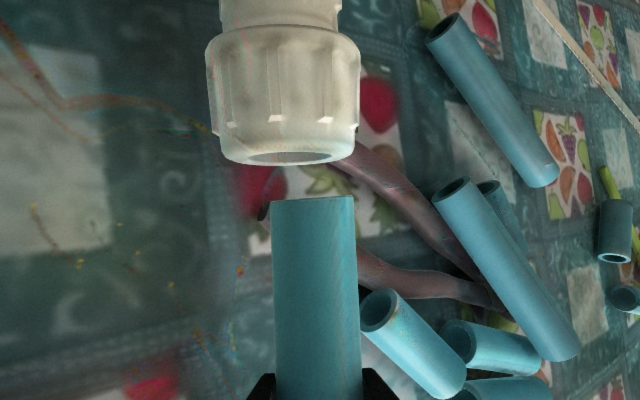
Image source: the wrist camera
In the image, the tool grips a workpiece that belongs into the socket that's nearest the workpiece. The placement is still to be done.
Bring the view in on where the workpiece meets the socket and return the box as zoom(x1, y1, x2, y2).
zoom(90, 20, 470, 400)
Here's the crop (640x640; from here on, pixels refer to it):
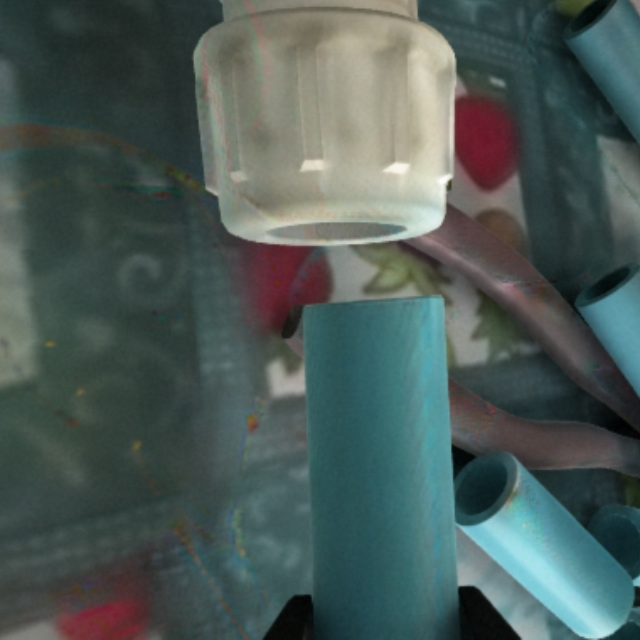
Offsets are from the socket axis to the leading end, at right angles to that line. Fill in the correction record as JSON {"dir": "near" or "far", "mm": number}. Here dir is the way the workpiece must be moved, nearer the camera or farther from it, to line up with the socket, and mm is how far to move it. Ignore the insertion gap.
{"dir": "far", "mm": 7.3}
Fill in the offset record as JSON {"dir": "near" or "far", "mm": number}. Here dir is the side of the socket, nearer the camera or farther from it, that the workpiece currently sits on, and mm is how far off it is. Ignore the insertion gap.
{"dir": "near", "mm": 7.3}
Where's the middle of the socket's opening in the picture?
(336,232)
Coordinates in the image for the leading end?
(373,297)
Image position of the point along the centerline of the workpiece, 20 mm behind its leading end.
(378,432)
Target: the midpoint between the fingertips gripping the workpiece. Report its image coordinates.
(385,623)
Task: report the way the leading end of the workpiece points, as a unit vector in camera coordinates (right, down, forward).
[-0.04, -1.00, 0.05]
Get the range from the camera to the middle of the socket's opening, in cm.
10.9 cm
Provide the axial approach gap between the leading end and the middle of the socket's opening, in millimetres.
10.9
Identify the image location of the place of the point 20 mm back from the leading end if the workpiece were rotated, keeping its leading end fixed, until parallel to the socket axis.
(378,432)
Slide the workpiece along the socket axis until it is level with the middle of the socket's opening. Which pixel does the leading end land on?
(369,224)
